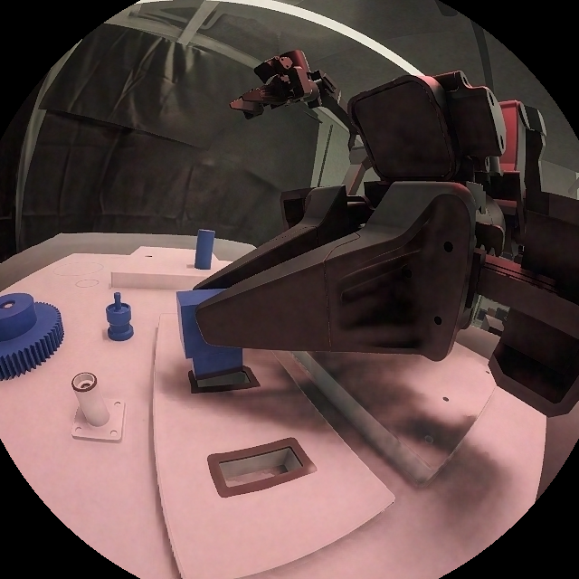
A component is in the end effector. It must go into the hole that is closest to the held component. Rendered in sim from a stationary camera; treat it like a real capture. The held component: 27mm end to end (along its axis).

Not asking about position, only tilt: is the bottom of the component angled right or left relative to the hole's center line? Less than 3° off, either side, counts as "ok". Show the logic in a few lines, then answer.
Bottom at x=216, y=369
20 mm back along its center line: x=213, y=316
If it were straight, that would be at x=219, y=316
The difference has a component of 5.8 px left
At about 3.25 px/mm, that's 5.8 / 3.25 = 1.8 mm
Its back end leans asin(1.8 / 20) = 5° that way, so its bottom points right
Answer: right
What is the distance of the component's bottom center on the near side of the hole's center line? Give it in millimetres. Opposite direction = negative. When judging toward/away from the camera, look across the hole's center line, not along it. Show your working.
Bottom at x=216, y=369, hole at x=222, y=375
Gap along the axis ≈ 3.2 mm
Pushed straight in, it lands at x=216, y=376
Its miss has a component of 0.7 px to the near side
Scale that way ≈ 1.76 px/mm
Offset = 0.7 / 1.76 = 0.4 mm
Answer: +0.4
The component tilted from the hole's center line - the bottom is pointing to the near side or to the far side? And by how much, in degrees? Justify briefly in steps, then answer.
If it were straight, the component would be seen about 53° from end-on
It's seen about 53° from end-on
Its back end leans 53 - 53 = 0°
Answer: 0°
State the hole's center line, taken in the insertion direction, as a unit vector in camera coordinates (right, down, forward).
[-0.18, 0.95, 0.26]
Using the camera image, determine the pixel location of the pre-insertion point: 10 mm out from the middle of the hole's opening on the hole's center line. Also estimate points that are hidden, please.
x=223, y=352
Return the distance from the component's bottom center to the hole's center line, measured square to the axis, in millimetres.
2.0 mm
